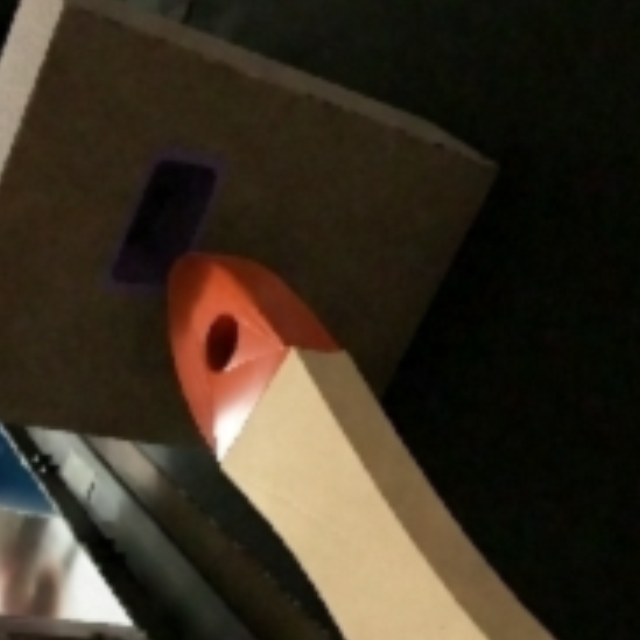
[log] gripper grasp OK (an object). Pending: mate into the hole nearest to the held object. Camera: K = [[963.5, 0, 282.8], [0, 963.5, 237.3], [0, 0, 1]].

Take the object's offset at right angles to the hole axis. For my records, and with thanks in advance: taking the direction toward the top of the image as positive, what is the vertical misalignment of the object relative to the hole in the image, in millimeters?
-2.3 mm
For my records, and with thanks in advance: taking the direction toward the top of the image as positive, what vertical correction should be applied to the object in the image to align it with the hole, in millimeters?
+2.3 mm
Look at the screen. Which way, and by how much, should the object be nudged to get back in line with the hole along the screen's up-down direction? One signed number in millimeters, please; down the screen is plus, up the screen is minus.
-2.3 mm
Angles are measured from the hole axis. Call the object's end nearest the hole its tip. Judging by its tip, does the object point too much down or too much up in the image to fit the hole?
up
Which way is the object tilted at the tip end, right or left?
Left
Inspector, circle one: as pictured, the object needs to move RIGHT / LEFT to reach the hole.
Left
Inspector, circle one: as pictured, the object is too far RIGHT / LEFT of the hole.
Right
